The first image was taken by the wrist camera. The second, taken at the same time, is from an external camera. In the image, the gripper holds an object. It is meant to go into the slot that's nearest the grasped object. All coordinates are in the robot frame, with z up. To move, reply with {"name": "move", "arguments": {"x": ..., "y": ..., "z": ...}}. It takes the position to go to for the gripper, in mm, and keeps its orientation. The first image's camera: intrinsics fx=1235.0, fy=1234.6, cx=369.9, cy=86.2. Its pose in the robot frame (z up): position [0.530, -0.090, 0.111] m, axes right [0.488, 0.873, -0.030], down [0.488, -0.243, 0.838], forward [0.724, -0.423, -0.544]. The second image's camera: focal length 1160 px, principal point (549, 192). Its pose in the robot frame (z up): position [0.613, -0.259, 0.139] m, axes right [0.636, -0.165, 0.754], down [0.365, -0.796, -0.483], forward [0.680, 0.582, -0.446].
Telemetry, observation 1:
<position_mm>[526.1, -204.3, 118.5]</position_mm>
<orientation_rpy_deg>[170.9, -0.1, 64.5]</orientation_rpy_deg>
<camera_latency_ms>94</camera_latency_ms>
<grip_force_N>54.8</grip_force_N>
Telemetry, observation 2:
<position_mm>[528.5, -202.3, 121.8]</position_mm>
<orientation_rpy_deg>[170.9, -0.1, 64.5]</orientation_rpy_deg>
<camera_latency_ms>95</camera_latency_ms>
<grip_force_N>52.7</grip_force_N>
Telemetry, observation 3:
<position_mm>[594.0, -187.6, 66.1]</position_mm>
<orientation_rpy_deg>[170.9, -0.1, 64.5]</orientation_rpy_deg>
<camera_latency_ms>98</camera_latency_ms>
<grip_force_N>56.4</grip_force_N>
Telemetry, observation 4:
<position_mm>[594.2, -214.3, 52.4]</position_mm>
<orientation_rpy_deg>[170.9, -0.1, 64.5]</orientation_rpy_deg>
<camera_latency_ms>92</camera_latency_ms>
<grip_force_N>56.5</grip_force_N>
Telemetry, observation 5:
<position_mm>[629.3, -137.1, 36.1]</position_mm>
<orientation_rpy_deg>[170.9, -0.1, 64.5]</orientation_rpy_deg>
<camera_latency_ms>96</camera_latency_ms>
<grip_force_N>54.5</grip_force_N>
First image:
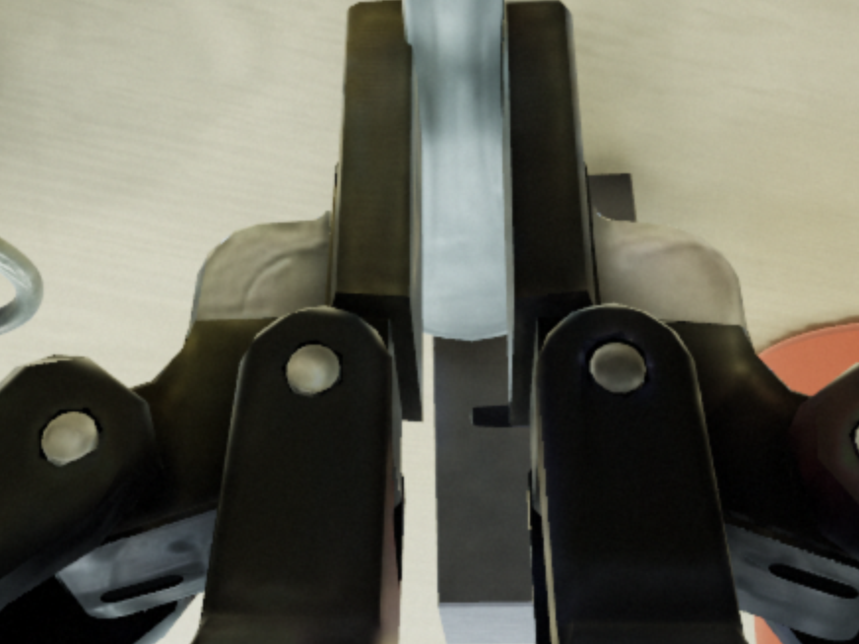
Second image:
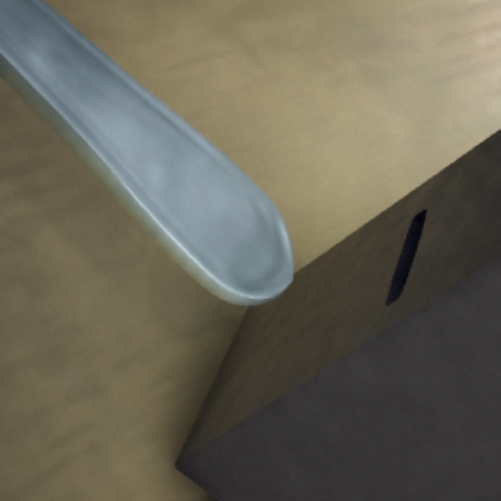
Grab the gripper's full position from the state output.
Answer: [629.3, -137.1, 36.1]
